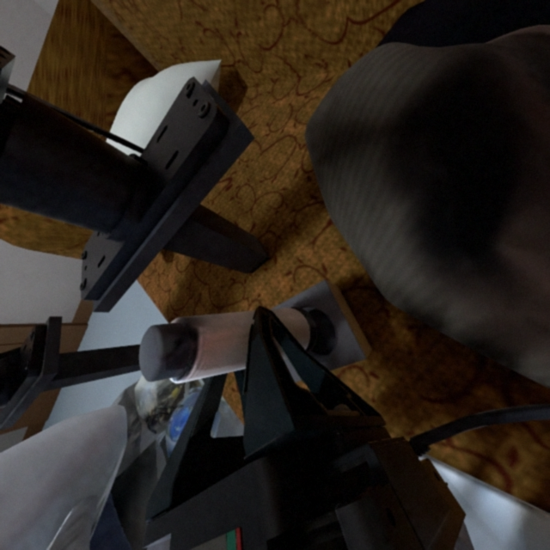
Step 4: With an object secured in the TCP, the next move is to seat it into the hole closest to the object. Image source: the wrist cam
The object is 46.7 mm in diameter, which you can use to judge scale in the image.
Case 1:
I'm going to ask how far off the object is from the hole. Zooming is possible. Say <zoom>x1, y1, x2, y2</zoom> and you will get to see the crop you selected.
<zoom>90, 160, 350, 420</zoom>
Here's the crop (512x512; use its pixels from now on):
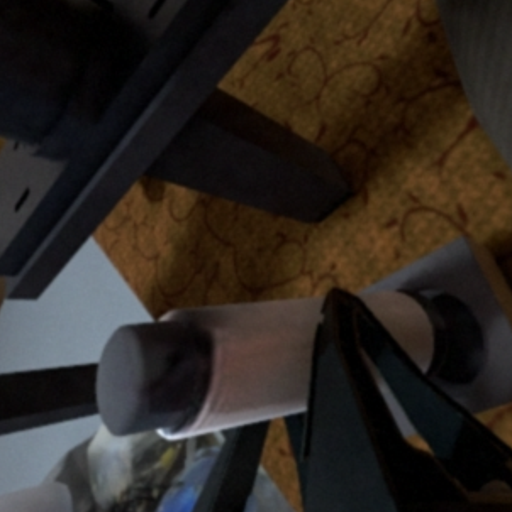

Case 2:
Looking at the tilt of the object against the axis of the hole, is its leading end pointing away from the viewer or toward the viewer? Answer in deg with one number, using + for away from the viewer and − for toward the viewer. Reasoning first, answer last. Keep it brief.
Leading end at (402, 336)
50 mm back along its center line: (338, 347)
If it were straight, that would be at (345, 346)
The difference has a component of 7.4 px away from the viewer
At about 2.18 px/mm, that's 7.4 / 2.18 = 3.4 mm
Its back end leans asin(3.4 / 50) = 4° that way, so its leading end points toward the viewer
=> -4

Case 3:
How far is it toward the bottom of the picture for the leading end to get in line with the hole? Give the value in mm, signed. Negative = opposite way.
4.6

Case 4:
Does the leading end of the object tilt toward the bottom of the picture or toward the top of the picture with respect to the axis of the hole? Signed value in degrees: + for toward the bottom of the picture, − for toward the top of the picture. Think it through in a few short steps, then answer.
Leading end at (402, 336)
50 mm back along its center line: (338, 347)
If it were straight, that would be at (345, 346)
The difference has a component of 0.1 px toward the top of the picture
At about 2.76 px/mm, that's 0.1 / 2.76 = 0.0 mm
Its back end leans asin(0.0 / 50) = 0° that way
=> 0

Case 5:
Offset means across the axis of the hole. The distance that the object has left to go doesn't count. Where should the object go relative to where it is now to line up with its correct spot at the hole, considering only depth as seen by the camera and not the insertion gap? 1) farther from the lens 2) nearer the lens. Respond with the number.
2
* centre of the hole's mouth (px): (431, 341)
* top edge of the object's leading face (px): (393, 289)
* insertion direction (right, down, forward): [0.52, 0.19, 0.84]
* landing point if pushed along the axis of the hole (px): (404, 336)
